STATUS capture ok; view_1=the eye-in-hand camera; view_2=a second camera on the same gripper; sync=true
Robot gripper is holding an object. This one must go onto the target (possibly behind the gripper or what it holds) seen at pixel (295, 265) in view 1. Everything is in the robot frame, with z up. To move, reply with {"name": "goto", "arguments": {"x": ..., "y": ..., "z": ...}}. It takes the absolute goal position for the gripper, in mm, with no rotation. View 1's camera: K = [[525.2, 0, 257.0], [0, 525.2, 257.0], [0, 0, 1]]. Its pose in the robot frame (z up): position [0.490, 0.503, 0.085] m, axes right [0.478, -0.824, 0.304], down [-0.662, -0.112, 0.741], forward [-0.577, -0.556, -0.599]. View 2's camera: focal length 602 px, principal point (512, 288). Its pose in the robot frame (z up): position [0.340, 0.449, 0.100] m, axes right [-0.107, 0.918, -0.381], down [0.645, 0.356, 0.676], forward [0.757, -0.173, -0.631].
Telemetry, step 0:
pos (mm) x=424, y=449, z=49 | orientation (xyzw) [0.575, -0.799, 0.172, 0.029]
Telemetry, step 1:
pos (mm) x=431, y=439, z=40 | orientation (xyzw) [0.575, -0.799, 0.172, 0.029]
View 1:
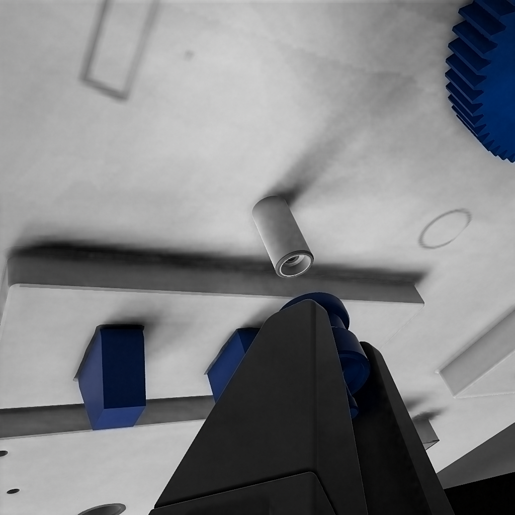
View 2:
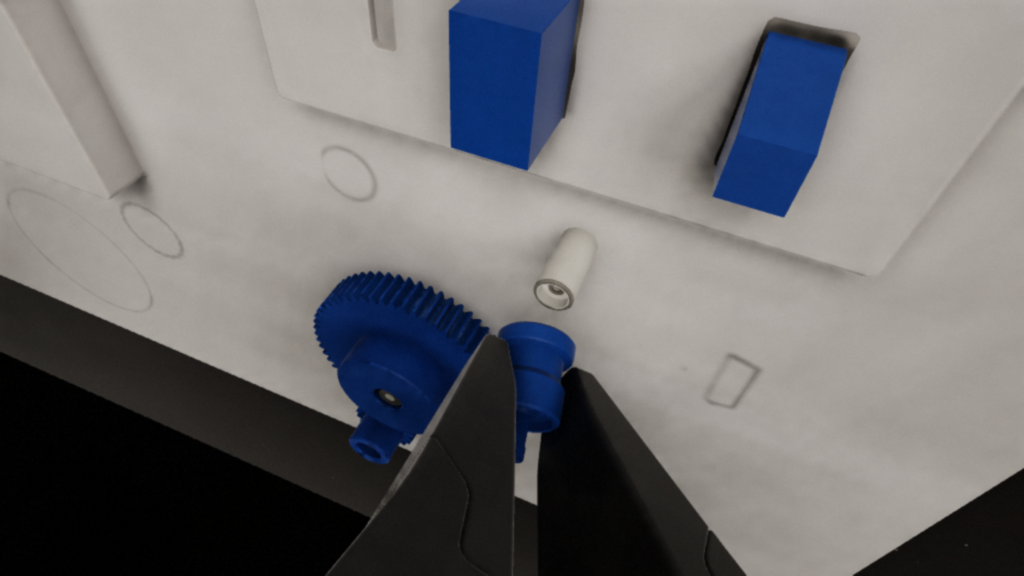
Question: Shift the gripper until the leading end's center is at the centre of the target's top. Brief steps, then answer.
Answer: Now at x=431, y=439, z=40
Move by x=2, y=-1, z=-13
x: 431 + 2 = 433
y: 439 - 1 = 438
z: 40 - 13 = 27
Answer: {"name": "goto", "arguments": {"x": 433, "y": 438, "z": 27}}
